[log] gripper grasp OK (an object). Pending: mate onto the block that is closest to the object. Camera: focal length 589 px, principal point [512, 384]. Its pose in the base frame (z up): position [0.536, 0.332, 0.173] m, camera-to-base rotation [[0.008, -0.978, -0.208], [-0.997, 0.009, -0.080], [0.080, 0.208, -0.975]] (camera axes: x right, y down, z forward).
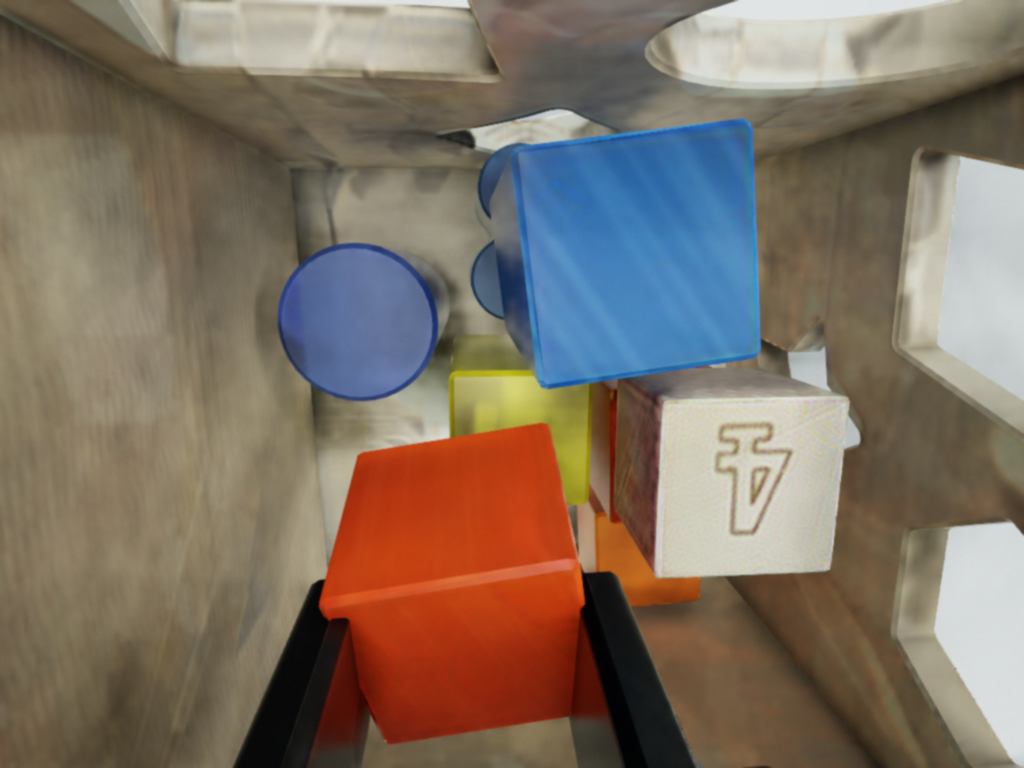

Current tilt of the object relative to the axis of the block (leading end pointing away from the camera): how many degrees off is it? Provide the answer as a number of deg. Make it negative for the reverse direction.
-18
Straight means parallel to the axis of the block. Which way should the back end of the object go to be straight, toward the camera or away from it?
Toward the camera, by 18°.
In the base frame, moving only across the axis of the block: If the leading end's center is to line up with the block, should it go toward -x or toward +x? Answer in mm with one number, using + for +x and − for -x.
3.4
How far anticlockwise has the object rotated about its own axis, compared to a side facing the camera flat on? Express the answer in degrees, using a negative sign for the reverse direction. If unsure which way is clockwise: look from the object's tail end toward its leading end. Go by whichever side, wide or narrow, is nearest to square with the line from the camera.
10
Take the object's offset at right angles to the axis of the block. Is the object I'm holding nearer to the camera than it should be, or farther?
It's farther than it should be.
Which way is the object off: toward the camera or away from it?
Away from the camera, 1.8 mm.
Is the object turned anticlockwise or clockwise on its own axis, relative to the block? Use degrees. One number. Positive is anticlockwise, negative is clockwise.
11
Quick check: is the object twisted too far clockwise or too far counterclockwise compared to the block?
counterclockwise
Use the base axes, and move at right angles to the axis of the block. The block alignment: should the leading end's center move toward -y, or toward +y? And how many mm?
10.3 mm -y
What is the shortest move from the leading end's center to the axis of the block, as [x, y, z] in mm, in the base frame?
[3.4, -10.3, 0.0]
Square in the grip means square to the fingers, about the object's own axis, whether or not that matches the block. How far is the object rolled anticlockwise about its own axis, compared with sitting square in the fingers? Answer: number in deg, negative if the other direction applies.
10
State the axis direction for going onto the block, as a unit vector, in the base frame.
[0.00, 0.00, -1.00]
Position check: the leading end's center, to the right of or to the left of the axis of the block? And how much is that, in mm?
10.7 mm left
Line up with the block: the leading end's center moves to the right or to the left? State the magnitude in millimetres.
10.7 mm right
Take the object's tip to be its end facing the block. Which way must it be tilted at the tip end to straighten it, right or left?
left
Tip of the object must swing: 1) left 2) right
1
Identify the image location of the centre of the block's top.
[521, 441]
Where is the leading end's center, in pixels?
[469, 507]
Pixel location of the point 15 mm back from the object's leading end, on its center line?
[470, 582]
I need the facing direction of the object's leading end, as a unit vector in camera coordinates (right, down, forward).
[-0.07, -0.50, 0.86]
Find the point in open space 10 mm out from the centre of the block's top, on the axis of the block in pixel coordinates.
[526, 458]
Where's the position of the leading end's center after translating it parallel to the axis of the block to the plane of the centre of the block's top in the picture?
[468, 459]
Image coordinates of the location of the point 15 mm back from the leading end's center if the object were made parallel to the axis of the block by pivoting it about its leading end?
[471, 553]
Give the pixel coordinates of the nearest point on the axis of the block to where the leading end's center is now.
[535, 485]
